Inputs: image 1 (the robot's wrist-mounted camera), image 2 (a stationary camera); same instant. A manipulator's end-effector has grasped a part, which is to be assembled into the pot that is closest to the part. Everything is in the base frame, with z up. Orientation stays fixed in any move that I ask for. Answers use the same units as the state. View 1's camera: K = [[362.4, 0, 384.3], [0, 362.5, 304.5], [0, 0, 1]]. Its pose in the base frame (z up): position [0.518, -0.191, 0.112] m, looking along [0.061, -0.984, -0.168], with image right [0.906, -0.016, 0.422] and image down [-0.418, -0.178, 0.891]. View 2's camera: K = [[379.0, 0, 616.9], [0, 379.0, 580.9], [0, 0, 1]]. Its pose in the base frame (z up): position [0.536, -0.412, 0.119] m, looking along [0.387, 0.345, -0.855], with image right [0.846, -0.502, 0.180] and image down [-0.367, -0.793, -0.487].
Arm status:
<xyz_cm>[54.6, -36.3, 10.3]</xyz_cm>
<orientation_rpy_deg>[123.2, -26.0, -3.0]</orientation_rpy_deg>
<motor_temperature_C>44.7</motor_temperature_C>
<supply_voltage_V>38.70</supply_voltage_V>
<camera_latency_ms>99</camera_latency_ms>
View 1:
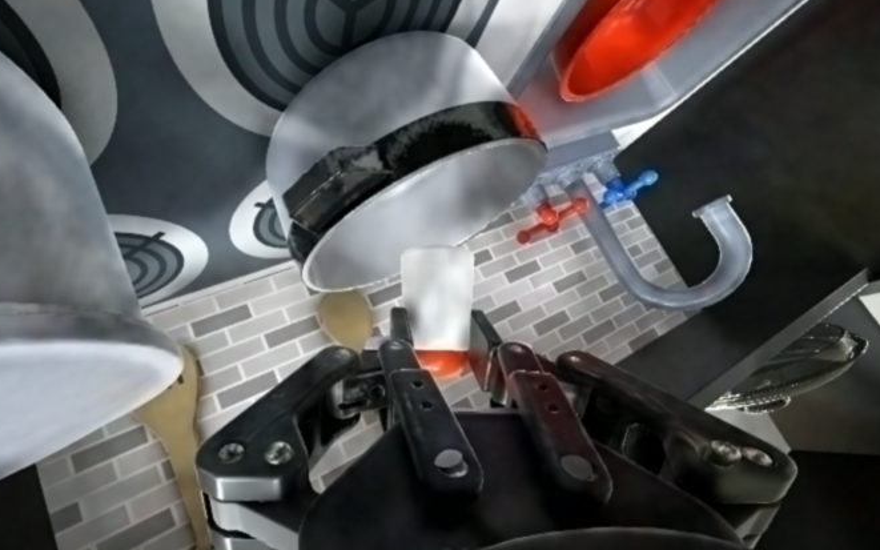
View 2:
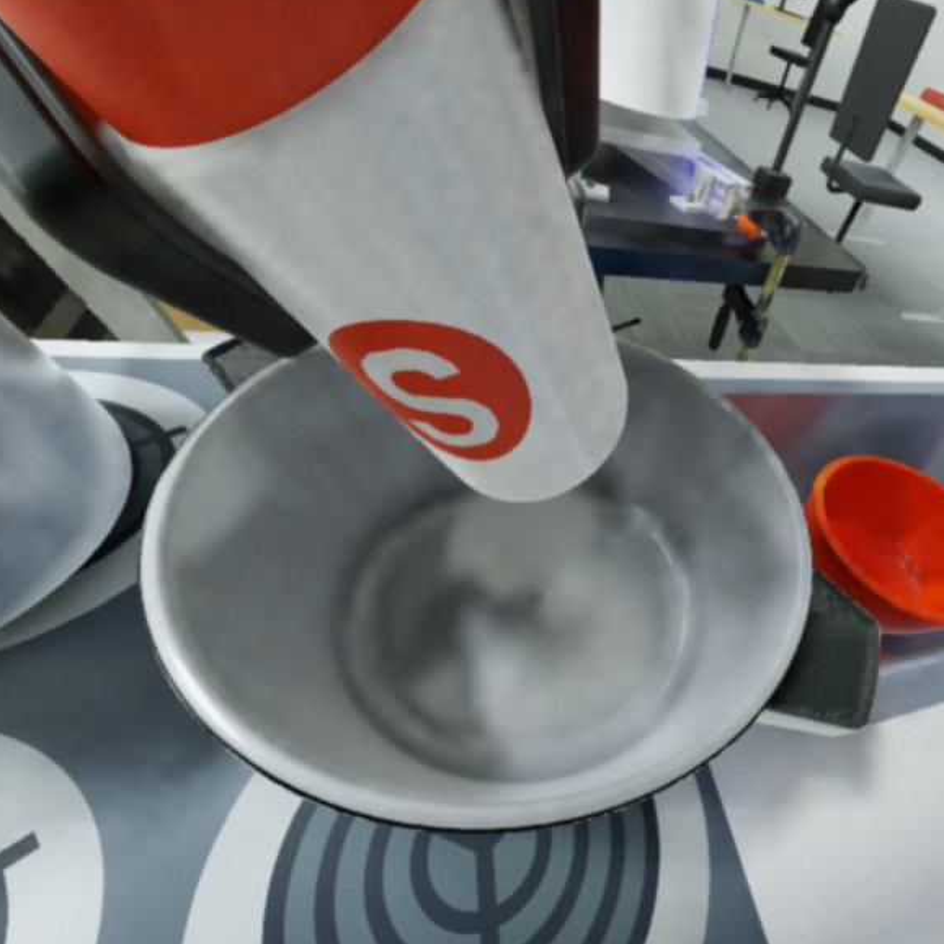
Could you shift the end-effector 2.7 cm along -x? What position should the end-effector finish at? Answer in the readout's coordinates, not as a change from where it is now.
[51.9, -36.3, 10.3]
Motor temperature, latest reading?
44.7 C
